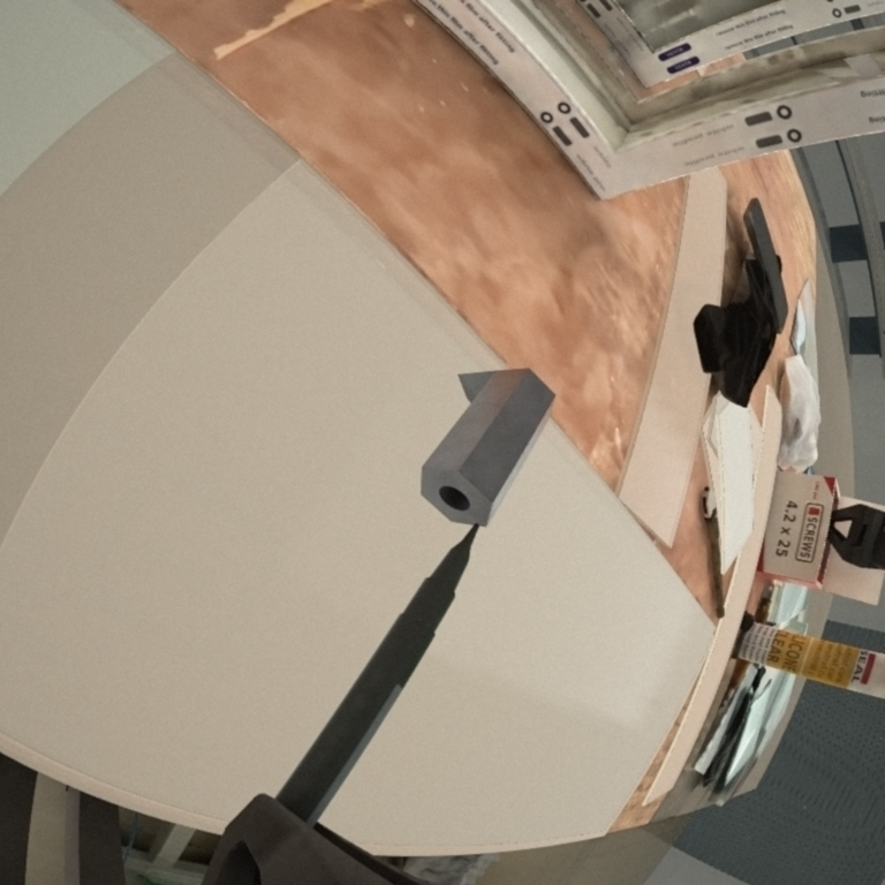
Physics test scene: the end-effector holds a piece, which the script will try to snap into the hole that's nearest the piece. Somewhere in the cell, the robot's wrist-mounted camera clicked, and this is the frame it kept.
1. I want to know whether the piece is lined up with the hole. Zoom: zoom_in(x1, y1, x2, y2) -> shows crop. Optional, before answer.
zoom_in(420, 450, 610, 640)
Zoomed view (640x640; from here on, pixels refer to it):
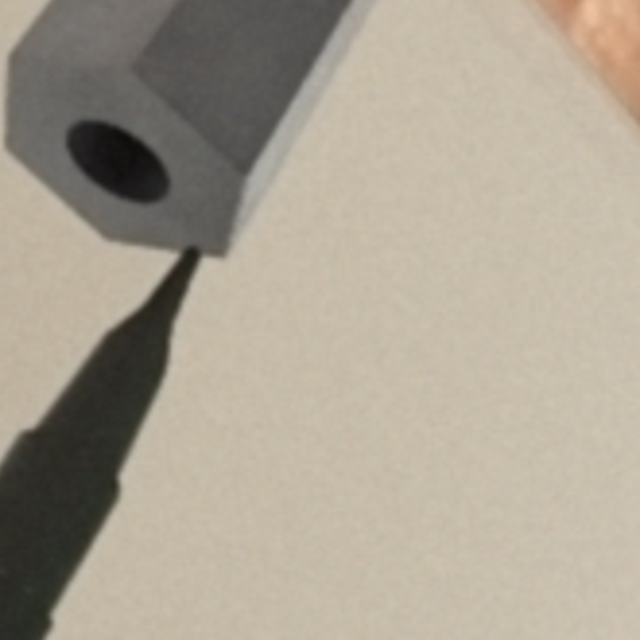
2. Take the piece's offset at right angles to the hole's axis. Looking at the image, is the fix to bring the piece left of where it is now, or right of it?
The fix is to bring it left.
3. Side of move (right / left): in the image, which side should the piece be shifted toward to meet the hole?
Left
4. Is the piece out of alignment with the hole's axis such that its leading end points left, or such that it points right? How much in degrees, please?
1° left
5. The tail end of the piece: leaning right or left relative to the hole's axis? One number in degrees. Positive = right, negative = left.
1
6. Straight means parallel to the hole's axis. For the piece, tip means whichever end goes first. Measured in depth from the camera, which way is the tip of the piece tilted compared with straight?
Away from the camera
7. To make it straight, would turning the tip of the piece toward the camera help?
Yes
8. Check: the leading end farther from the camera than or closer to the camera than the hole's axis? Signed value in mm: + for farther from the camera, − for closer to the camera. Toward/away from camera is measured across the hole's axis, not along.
-3
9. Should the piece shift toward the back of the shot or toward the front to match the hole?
Toward the back
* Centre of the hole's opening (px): (117, 162)
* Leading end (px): (198, 244)
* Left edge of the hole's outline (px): (66, 130)
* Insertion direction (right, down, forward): [0.49, -0.64, 0.59]
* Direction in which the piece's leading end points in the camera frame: [0.47, -0.62, 0.63]
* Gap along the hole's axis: 4 mm
